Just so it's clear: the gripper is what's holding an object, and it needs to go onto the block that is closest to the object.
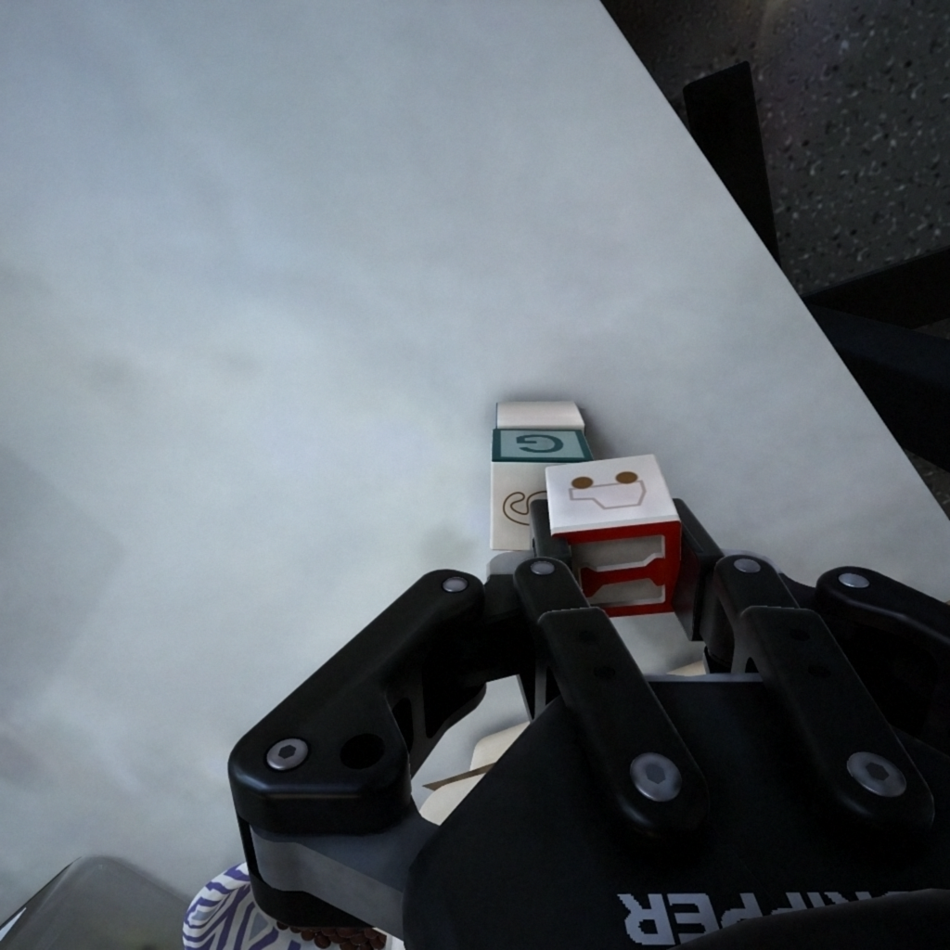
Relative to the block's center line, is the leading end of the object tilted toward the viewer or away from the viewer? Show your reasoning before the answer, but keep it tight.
Leading end at [602, 502]
20 mm back along its center line: [612, 548]
If it were straight, that would be at [614, 535]
The difference has a component of 12.1 px away from the viewer
At about 3.38 px/mm, that's 12.1 / 3.38 = 3.6 mm
Its back end leans asin(3.6 / 20) = 10° that way, so its leading end points toward the viewer
So: toward
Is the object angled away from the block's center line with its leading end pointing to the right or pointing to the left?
right
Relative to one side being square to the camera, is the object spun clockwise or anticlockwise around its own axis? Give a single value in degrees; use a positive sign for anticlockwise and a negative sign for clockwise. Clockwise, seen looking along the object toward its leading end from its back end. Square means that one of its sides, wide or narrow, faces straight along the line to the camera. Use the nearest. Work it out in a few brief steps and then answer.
Across its leading end, its midline runs from [550, 508] to [656, 496]
Square to the camera, that would run from [551, 512] to [655, 492]
So it's rolled about 6° clockwise
So: -6
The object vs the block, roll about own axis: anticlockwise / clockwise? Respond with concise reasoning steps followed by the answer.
Across its leading end, its midline runs from [550, 508] to [656, 496]
Matched to the block, that would run from [550, 501] to [655, 503]
So it's rolled about 9° anticlockwise
So: anticlockwise
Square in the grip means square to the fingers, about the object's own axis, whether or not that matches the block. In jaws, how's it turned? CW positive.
-9°
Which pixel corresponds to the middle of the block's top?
[541, 508]
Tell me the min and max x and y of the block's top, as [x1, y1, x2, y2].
[489, 459, 596, 553]
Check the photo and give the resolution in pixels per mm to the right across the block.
3.4
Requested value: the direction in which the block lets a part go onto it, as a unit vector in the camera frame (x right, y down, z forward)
[0.03, -0.39, 0.92]
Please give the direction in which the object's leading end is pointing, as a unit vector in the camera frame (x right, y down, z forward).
[0.05, -0.55, 0.83]
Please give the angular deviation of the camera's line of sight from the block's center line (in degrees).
26 degrees
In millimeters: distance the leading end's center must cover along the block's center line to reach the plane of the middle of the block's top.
3.6 mm
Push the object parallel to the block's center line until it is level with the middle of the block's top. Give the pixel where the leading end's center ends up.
[600, 497]
